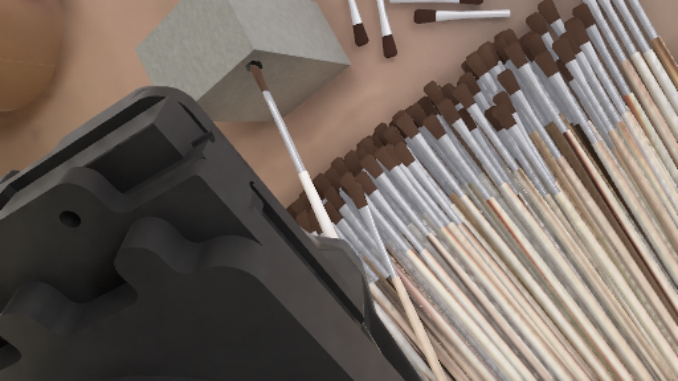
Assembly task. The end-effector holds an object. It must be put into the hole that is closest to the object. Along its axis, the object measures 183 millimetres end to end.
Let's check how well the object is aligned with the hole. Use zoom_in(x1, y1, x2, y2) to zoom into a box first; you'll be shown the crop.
zoom_in(190, 20, 340, 170)
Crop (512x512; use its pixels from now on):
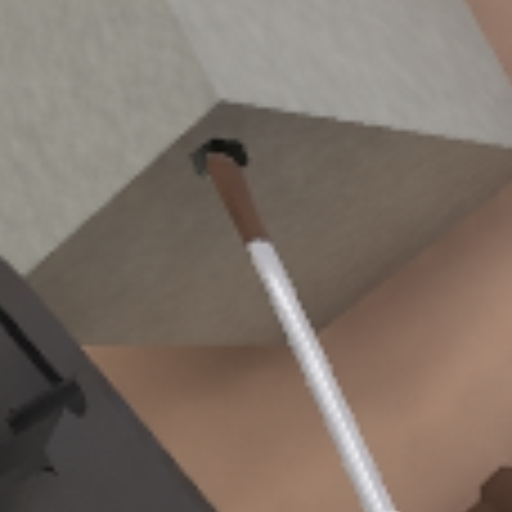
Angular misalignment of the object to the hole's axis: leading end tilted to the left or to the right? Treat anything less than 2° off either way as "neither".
Right
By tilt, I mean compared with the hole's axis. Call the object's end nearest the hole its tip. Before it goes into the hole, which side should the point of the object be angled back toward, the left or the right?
It should be angled back toward the left.
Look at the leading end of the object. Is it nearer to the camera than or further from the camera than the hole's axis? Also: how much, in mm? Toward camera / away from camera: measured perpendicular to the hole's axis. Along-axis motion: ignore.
Nearer, 10.0 mm
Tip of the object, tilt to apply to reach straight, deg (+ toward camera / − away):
-3.9°
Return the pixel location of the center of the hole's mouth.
(220, 159)
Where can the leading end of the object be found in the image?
(220, 158)
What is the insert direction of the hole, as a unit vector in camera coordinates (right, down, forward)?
[-0.47, -0.87, 0.15]
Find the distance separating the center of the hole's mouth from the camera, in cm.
21.7 cm
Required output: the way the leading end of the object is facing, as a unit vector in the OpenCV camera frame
[-0.41, -0.91, 0.09]
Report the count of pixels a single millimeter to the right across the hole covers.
9.3
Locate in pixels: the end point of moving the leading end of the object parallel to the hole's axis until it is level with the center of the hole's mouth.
(202, 123)
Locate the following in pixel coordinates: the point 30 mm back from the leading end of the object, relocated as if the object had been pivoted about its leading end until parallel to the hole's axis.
(353, 409)
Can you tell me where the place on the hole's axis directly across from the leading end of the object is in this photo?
(237, 192)
